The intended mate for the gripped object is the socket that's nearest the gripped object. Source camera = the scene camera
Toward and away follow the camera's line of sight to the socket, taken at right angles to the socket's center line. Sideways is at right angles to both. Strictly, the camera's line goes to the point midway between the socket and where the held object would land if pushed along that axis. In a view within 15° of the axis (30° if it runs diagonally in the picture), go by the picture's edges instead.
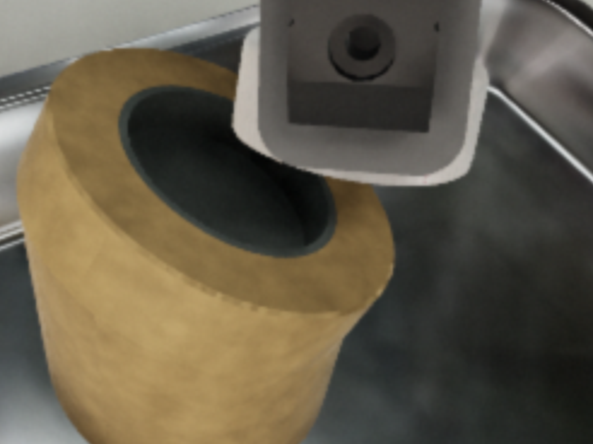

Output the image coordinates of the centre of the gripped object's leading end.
[351, 139]

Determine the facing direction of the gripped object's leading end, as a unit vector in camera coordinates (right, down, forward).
[-0.12, 0.92, 0.38]

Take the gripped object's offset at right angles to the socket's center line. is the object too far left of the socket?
no

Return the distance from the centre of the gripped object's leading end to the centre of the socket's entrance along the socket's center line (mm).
16.4

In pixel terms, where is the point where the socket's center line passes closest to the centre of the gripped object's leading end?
[287, 78]

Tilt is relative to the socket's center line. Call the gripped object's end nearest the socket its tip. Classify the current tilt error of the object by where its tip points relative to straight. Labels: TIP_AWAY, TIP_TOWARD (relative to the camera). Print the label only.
TIP_TOWARD

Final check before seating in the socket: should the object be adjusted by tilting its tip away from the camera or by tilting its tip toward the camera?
It should be adjusted by tilting its tip 8° away from the camera.

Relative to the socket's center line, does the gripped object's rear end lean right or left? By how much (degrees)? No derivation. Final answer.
24 degrees left

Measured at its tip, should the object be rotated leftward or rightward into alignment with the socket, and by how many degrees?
Leftward, 24°

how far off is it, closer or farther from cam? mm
closer, 4.8 mm

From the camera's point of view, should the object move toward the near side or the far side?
Toward the far side.

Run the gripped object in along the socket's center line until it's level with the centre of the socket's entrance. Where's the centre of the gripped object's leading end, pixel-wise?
[290, 224]
